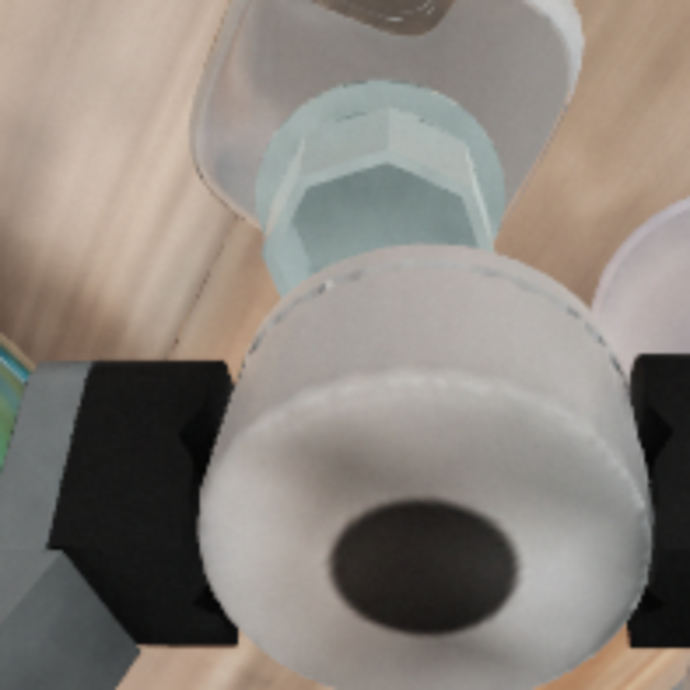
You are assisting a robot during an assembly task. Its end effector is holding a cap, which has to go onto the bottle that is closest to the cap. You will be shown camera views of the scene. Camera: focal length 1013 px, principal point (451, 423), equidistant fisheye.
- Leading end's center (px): (432, 418)
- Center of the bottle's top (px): (379, 258)
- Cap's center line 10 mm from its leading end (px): (428, 499)
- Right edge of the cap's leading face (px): (628, 420)
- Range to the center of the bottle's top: 11.2 cm
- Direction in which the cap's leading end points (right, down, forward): [0.02, -0.60, 0.80]
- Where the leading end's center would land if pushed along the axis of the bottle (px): (419, 227)
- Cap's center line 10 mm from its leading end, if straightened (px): (438, 501)

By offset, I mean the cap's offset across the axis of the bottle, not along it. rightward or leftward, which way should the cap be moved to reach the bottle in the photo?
leftward

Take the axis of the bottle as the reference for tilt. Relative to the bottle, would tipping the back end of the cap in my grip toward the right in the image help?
Yes

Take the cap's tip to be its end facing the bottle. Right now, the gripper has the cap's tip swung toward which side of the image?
Right

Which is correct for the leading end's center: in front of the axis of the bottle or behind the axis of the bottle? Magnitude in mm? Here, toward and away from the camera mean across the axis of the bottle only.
In front, 3.7 mm

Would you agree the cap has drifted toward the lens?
Yes
